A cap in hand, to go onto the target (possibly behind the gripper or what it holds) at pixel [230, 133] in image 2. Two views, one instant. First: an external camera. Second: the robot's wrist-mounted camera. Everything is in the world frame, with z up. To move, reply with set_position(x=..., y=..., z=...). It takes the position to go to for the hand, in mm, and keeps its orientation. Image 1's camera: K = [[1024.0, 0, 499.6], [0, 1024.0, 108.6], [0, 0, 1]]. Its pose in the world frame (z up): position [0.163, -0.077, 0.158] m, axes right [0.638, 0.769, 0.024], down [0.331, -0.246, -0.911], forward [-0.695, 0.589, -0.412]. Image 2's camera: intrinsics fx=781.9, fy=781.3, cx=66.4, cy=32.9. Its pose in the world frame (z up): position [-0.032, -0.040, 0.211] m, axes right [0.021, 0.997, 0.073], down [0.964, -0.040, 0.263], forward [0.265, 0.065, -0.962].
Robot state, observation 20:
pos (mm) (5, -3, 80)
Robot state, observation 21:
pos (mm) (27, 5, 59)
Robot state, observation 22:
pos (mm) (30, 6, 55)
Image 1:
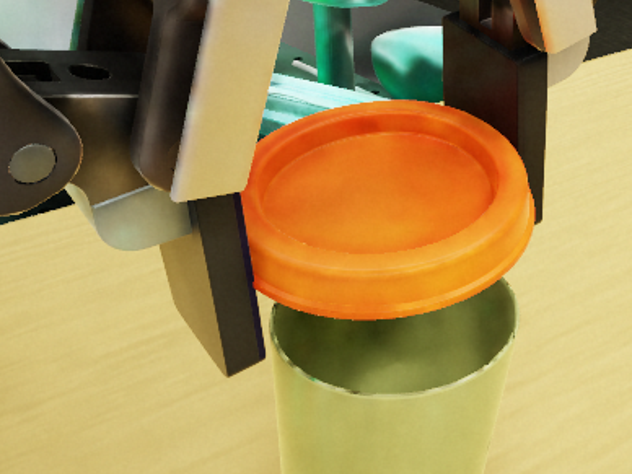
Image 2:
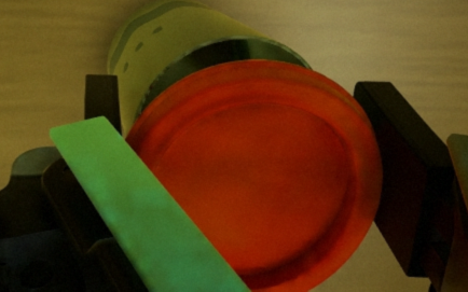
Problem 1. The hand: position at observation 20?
(5, -3, 80)
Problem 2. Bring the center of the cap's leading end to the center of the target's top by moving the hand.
set_position(x=29, y=9, z=34)
